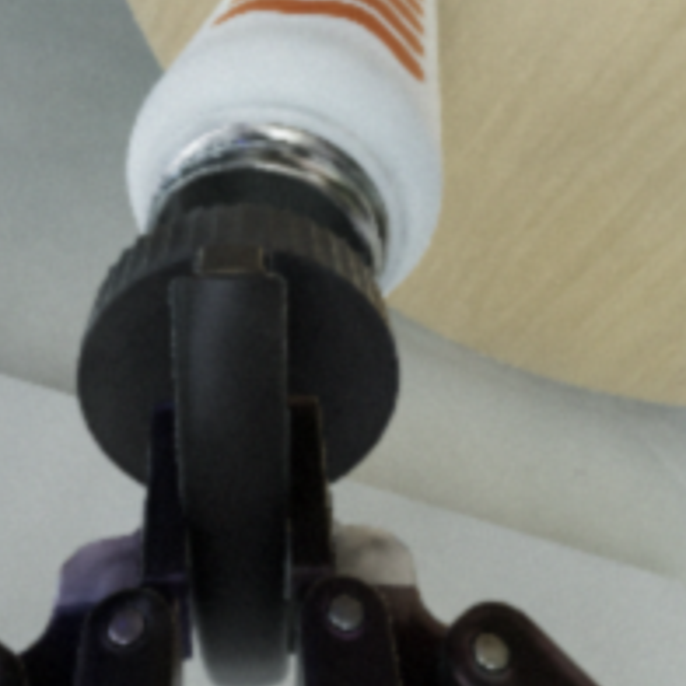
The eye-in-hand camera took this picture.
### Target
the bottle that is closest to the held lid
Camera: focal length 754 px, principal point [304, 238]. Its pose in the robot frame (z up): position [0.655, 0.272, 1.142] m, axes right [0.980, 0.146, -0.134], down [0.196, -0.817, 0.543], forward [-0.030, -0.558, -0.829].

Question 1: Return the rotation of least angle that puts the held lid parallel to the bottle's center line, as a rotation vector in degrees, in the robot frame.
[9, -10, 0]
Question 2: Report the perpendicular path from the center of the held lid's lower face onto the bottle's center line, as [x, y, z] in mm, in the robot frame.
[-0.2, 8.9, 0.0]
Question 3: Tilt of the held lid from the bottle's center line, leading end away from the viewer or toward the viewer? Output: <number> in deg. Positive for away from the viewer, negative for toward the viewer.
10
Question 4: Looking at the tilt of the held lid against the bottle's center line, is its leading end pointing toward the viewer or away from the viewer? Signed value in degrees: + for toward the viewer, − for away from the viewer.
-10
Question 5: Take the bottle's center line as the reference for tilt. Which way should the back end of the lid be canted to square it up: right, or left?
It should be canted left.
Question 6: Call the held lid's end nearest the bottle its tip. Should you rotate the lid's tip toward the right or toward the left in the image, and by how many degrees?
Toward the right, 9°
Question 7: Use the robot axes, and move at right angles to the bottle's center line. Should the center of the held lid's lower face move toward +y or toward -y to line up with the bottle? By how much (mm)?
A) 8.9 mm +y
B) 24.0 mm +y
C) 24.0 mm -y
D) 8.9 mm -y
A
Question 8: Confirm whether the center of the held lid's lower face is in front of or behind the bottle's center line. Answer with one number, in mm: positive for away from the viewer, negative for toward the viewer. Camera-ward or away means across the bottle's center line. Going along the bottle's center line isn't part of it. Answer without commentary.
8.8
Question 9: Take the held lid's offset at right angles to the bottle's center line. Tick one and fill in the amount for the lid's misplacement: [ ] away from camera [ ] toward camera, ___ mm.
Away from camera, 8.8 mm
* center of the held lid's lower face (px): [241, 337]
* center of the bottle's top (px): [257, 266]
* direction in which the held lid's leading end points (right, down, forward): [-0.07, -0.44, 0.90]
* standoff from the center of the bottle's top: 16.2 mm
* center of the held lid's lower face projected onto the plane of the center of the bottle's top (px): [254, 295]
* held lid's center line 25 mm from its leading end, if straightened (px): [216, 416]
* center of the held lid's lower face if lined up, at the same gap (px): [244, 307]
